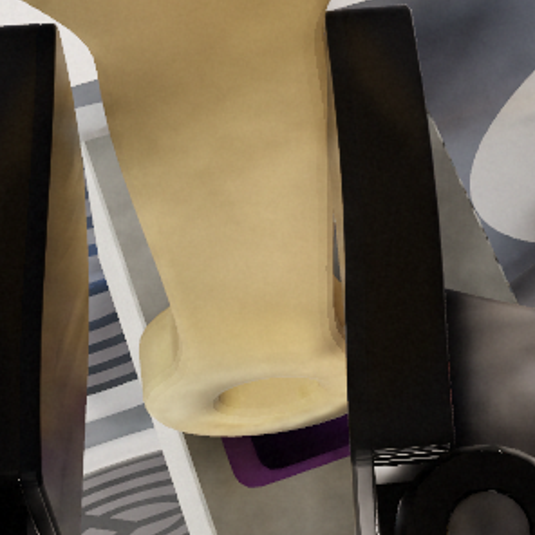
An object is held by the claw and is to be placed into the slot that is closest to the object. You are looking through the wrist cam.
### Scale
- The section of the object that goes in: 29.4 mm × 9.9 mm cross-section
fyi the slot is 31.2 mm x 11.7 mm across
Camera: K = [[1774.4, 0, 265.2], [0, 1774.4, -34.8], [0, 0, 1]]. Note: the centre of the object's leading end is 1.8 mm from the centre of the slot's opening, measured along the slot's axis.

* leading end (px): (271, 399)
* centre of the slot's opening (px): (364, 391)
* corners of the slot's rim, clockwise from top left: (232, 388), (459, 311), (495, 393), (263, 474)
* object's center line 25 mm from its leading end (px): (260, 326)
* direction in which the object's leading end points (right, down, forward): [0.05, 0.54, 0.84]
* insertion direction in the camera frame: [-0.01, 0.55, 0.83]
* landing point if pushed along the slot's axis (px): (271, 404)
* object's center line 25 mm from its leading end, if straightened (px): (274, 323)
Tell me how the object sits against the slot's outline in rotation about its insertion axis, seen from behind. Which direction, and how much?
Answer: Clockwise, 12 degrees
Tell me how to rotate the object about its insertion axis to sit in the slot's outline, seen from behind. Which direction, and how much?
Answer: Counterclockwise, 12 degrees
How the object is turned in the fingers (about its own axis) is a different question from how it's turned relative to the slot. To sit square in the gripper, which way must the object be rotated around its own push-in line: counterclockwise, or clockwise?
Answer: It must be rotated clockwise, by 4 degrees.
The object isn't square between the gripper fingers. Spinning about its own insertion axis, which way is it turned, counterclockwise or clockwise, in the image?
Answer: counterclockwise
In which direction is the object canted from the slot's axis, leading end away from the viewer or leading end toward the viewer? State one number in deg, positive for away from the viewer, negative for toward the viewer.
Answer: 1
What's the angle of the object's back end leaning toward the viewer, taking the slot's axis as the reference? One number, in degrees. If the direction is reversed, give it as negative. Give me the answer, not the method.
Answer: 1
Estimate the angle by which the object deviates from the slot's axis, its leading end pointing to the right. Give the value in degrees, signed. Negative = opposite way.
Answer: 4
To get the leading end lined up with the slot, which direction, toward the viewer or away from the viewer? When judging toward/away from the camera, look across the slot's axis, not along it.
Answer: away
